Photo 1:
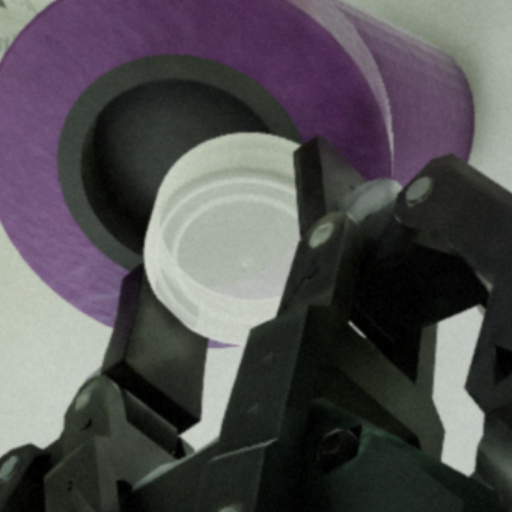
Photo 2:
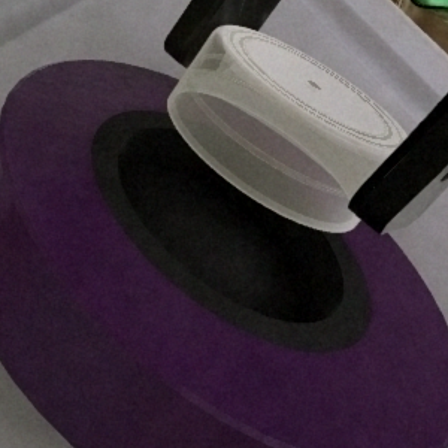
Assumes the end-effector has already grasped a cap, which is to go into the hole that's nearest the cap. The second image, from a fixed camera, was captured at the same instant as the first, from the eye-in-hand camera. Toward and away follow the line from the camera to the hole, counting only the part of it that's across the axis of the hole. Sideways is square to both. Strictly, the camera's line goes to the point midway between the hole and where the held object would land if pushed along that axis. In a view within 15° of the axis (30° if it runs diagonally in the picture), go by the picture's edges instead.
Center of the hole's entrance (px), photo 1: (182, 178)
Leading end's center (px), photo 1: (251, 222)
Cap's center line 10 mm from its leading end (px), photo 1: (249, 244)
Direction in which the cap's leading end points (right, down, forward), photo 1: [0.05, -0.50, 0.86]
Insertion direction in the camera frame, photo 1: [0.12, -0.48, 0.87]
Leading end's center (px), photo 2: (260, 154)
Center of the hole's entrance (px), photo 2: (229, 213)
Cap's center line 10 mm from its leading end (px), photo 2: (289, 117)
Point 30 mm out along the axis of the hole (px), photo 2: (329, 93)
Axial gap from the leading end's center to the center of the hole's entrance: 5.5 mm
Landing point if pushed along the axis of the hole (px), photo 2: (245, 173)
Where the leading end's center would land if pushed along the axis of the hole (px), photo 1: (254, 210)
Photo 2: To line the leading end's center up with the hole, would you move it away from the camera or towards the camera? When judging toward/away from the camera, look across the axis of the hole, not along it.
Towards
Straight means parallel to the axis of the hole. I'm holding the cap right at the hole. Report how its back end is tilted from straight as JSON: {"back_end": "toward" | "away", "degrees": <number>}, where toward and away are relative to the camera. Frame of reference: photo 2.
{"back_end": "away", "degrees": 4}
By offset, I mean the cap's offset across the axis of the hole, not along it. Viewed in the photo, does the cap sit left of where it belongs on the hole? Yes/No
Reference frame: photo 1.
No
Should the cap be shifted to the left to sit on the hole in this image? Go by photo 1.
Yes
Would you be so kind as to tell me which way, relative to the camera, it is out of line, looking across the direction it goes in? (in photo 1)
Away from the camera
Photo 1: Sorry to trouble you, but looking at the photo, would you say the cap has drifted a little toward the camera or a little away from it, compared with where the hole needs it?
away
